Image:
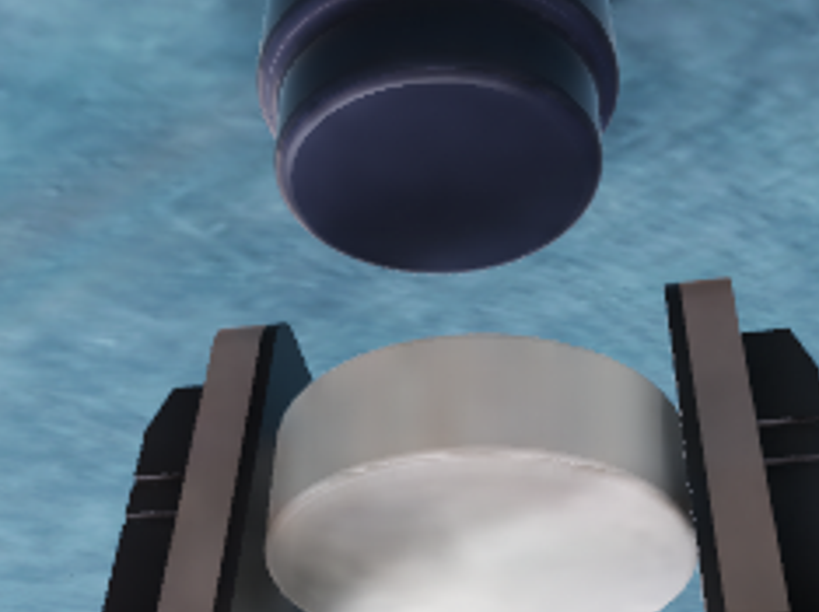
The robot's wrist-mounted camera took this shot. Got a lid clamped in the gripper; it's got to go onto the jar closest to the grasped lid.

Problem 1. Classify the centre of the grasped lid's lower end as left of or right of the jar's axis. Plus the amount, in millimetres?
3.8 mm right

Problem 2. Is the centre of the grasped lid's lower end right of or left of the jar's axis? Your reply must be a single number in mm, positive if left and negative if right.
-3.8

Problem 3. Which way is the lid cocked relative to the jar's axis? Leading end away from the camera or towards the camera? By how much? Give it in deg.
1 degree away

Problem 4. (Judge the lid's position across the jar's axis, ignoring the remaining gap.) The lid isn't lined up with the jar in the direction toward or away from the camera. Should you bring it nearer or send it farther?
Nearer

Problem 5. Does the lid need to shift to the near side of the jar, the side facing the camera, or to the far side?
near
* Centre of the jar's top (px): [439, 184]
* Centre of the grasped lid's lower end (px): [481, 447]
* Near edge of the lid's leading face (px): [482, 329]
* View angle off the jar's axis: 50 degrees
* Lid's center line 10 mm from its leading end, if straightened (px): [484, 543]
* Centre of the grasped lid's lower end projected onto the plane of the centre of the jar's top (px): [476, 254]
